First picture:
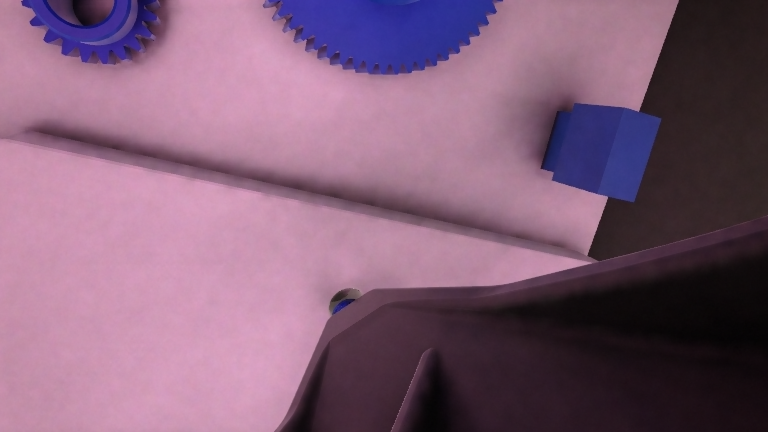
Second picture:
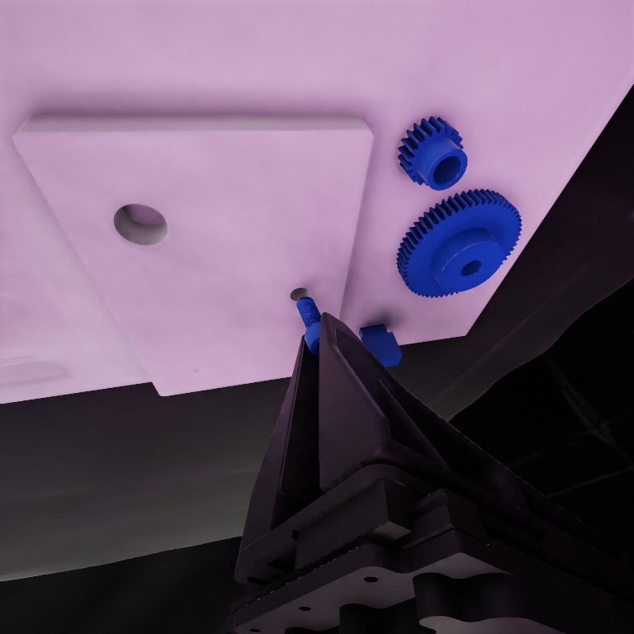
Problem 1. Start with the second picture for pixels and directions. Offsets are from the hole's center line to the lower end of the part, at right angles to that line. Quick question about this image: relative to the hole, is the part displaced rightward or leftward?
It's displaced rightward.
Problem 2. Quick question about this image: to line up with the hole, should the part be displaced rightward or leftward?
It should be displaced leftward.
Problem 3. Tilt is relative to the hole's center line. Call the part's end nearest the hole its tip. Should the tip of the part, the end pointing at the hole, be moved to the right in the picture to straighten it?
Yes
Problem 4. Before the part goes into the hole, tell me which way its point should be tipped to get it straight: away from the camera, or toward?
Toward
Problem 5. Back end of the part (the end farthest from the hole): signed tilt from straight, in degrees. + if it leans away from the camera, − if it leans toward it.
-5°
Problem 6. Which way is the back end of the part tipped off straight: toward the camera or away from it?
The back end is tipped toward the camera.
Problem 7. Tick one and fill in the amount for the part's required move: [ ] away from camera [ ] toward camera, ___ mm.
Away from camera, 1.7 mm
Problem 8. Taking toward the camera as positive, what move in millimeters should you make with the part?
-1.7 mm
